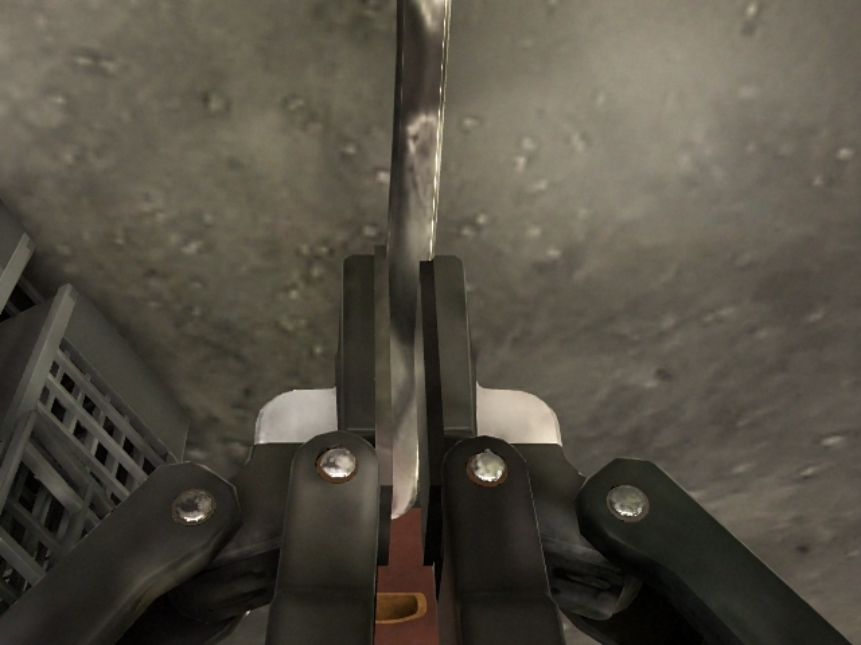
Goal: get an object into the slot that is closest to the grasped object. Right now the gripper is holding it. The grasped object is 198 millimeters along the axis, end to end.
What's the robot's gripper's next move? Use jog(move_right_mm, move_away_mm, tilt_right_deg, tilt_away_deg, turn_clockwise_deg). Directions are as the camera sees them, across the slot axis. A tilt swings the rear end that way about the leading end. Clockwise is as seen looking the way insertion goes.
jog(-0.3, -1.6, 0, 12, 0)
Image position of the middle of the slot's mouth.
(382, 607)
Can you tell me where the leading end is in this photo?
(388, 515)
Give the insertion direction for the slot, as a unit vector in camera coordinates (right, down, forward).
[-0.06, 0.81, 0.58]
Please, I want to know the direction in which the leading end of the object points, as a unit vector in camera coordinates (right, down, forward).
[-0.06, 0.67, 0.74]
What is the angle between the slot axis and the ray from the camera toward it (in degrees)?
39°
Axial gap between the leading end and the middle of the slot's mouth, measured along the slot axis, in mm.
29.7 mm
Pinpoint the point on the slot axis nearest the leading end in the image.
(387, 521)
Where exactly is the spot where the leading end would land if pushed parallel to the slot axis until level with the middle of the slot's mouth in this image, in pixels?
(383, 602)
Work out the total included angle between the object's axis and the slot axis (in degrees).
12°
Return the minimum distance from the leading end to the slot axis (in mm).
1.7 mm
